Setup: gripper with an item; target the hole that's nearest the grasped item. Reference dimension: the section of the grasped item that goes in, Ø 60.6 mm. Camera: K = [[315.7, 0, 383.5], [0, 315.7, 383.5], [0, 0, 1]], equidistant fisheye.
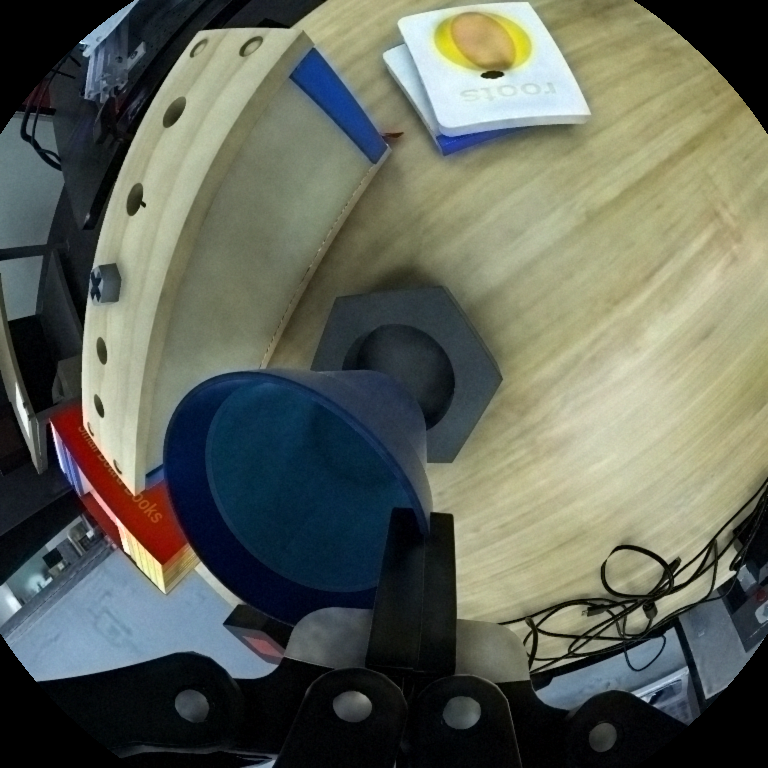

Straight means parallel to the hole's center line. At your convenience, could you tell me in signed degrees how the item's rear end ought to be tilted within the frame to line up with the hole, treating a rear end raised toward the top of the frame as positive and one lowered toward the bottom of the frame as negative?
-7°

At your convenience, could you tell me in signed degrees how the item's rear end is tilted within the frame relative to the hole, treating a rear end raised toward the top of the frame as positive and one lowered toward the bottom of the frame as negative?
+7°

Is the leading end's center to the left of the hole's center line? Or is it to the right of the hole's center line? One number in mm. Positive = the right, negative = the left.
-6.4

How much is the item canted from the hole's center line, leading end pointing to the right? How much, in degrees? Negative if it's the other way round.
-2

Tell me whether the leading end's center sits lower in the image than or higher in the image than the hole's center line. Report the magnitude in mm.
Lower, 13.7 mm

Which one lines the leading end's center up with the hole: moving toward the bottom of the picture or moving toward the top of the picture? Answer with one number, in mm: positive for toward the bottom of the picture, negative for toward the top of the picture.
-13.7

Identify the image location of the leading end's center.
[366, 429]

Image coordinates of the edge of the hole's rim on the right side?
[455, 387]

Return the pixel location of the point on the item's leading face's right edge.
[426, 435]

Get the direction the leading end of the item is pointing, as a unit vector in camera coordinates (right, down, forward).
[0.23, -0.17, 0.96]

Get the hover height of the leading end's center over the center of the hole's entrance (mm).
31.3 mm

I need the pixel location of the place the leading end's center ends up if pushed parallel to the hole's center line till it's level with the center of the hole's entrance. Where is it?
[384, 406]
